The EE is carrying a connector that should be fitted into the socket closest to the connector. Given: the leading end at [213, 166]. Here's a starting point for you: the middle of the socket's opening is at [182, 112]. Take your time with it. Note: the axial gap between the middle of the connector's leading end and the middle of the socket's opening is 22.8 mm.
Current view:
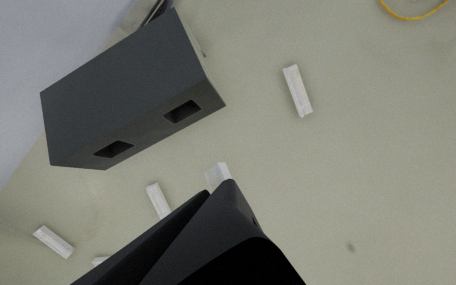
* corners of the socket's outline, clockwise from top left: [161, 116], [191, 99], [201, 109], [174, 123]
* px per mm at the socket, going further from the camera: 1.4
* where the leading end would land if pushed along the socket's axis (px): [192, 114]
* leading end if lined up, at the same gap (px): [204, 168]
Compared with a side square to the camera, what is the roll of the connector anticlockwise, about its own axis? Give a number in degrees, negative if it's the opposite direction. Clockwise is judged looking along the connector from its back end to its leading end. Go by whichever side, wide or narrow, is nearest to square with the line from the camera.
35.4
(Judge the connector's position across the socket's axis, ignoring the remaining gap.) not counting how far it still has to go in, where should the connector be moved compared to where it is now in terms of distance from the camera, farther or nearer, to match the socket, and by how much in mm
nearer, 4 mm
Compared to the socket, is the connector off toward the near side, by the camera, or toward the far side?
Toward the far side, 4 mm.
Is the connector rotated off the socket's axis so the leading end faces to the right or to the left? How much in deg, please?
0.9° right
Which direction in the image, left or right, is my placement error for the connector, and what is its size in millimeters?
Right, 3 mm
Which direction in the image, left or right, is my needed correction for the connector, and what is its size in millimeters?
Left, 3 mm
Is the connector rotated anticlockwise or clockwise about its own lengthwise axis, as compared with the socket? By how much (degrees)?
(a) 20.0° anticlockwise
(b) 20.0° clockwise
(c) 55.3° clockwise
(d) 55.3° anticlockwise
a
